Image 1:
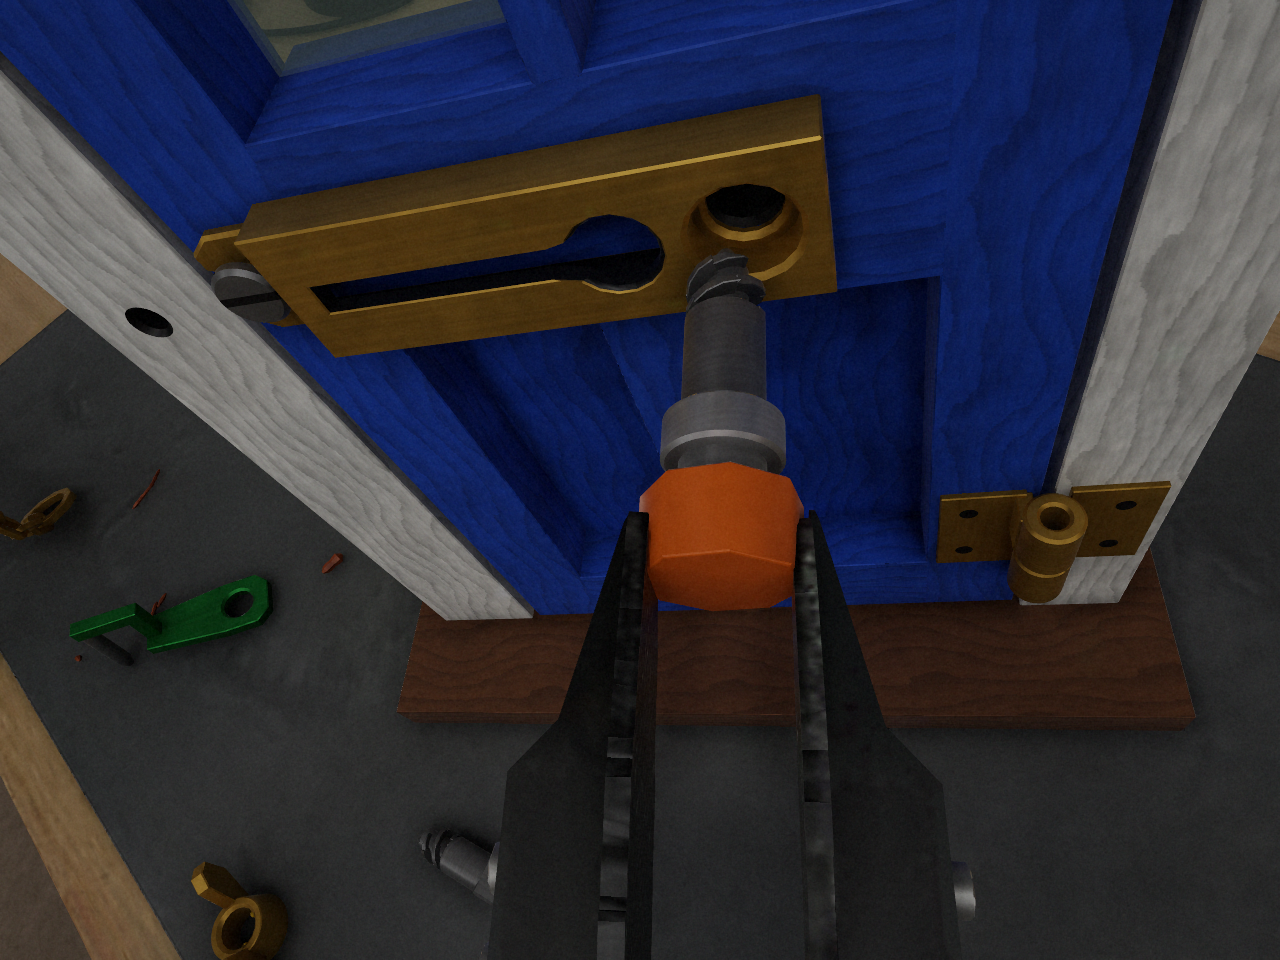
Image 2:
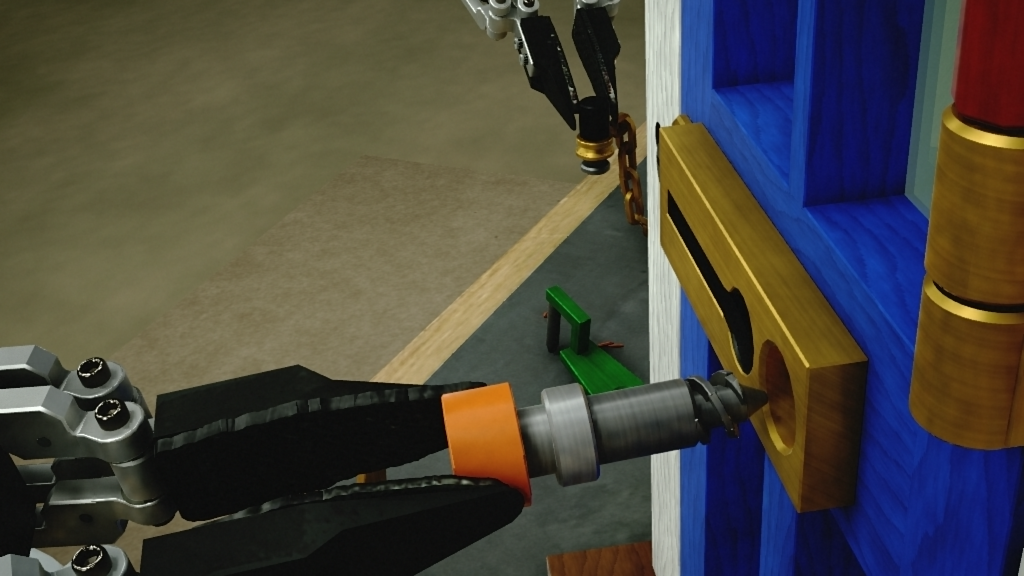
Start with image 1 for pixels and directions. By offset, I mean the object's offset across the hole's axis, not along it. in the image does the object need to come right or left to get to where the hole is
right
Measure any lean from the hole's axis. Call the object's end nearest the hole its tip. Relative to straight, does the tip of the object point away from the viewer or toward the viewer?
toward
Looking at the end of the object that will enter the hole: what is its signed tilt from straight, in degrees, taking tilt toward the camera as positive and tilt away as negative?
3.7°
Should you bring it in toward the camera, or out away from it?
In toward the camera
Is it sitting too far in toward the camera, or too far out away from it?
Too far out away from it
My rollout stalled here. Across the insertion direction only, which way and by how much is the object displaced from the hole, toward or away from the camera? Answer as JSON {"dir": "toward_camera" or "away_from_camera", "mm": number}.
{"dir": "away_from_camera", "mm": 2.7}
